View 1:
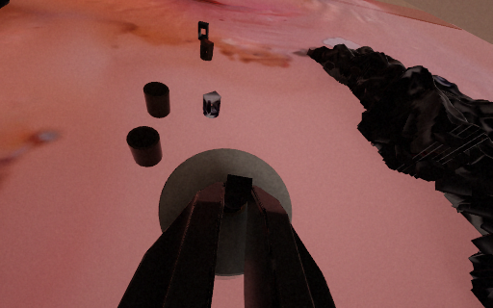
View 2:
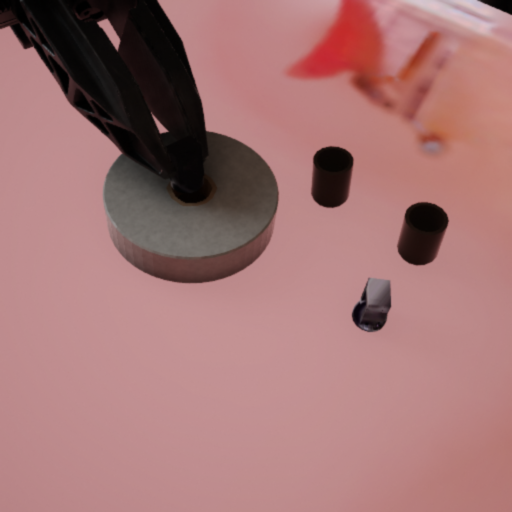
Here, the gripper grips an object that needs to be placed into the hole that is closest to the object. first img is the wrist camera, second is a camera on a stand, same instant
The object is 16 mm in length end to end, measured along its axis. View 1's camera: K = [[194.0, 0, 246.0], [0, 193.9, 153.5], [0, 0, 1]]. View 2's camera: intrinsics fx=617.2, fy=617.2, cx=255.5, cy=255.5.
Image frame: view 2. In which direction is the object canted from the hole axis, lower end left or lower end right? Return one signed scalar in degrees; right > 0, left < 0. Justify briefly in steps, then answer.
Lower end at (187, 183)
10 mm back along its center line: (184, 160)
If it were straight, that would be at (187, 162)
The difference has a component of 2.7 px left
At about 3.0 px/mm, that's 2.7 / 3.0 = 0.9 mm
Its top leans asin(0.9 / 10) = 5° that way, so its lower end points right
Final answer: 5
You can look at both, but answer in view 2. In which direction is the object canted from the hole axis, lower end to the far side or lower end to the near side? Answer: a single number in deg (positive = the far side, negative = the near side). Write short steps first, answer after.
If it were straight, the object would be seen about 43° from end-on
It's seen about 50° from end-on
Its top leans 50 - 43 = 7° to the far side, so its lower end points to the near side
Final answer: -7
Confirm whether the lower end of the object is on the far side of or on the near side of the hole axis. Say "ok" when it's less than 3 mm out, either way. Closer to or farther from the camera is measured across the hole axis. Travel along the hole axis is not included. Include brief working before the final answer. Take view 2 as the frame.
View 2: lower end at (187, 183), hole at (191, 188)
View 1: lower end at (234, 196), hole at (229, 198)
Let g be the gap along the axis, d the offset away from view 2's camera, and s the offset to the right in view 2
s ≈ -1.5 mm
In view 2 it looks 1.7 mm out along the axis: 0.68 g + 0.73 d = 1.7
In view 1 it looks 1.4 mm out along the axis: 0.43 g - 0.8 d + 0.43 s = 1.4
Solving: g = 3.3 mm, d = -0.8 mm
Final answer: ok
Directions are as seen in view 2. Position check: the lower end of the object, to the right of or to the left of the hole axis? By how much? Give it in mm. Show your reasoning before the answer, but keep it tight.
Lower end at (187, 183), hole at (191, 188)
Gap along the axis ≈ 3.3 mm
Pushed straight in, it lands at (187, 189)
Its miss has a component of 4.4 px left
Scale that way ≈ 2.85 px/mm
Offset = 4.4 / 2.85 = 1.5 mm
Final answer: 1.5 mm left
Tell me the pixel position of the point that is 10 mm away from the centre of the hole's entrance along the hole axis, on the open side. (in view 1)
(232, 188)
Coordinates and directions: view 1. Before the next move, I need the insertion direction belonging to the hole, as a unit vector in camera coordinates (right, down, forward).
[-0.18, 0.60, 0.78]
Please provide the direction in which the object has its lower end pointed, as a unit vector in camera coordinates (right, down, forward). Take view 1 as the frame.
[-0.18, 0.49, 0.86]
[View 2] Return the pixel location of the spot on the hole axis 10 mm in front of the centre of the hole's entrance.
(191, 168)
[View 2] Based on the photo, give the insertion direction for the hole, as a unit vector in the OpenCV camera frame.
[-0.08, 0.60, 0.80]
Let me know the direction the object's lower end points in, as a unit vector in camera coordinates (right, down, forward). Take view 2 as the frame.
[0.02, 0.68, 0.73]
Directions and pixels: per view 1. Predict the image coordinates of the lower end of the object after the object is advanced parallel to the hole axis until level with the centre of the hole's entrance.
(233, 199)
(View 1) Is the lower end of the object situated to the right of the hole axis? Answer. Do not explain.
yes
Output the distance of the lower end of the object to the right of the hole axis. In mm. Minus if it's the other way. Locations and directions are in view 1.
1.7
